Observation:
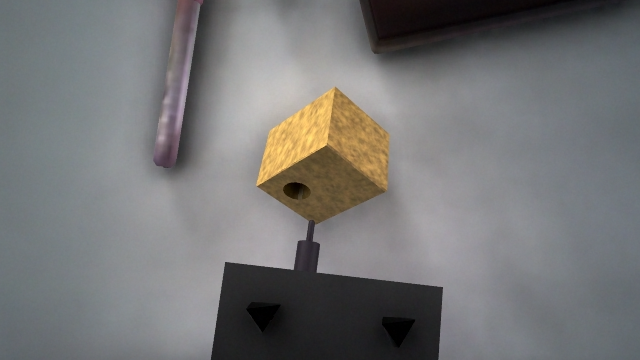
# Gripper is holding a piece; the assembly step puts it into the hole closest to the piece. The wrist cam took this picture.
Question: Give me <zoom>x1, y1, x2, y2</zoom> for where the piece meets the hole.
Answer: <zoom>250, 160, 380, 290</zoom>
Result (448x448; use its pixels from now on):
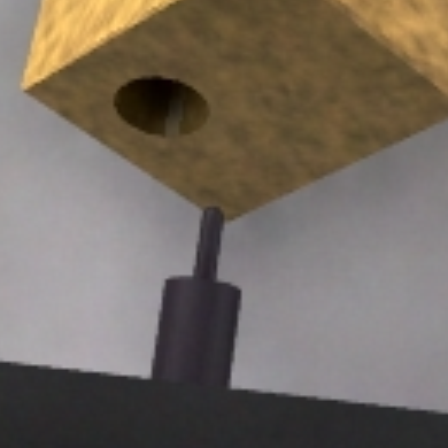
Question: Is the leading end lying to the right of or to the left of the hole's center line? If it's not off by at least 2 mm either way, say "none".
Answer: right
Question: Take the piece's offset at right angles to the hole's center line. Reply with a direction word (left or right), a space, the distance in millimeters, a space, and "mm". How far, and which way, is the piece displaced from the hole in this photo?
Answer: right 7 mm
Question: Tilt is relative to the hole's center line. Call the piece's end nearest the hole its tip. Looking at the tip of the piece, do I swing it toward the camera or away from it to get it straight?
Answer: Away
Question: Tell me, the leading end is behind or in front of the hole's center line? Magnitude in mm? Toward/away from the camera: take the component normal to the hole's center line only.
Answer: 0 mm
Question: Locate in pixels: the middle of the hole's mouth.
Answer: [161, 107]
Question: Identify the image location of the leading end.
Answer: [214, 205]
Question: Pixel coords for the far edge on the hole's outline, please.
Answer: [157, 135]
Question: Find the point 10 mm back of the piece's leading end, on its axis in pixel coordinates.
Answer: [200, 304]
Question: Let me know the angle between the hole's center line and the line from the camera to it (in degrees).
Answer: 53 degrees
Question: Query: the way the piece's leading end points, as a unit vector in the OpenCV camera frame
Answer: [0.13, -0.93, 0.35]
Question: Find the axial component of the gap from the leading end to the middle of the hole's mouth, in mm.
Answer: 11 mm
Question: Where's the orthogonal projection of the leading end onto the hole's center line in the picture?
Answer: [146, 192]
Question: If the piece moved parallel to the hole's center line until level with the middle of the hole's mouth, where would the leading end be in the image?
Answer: [227, 120]
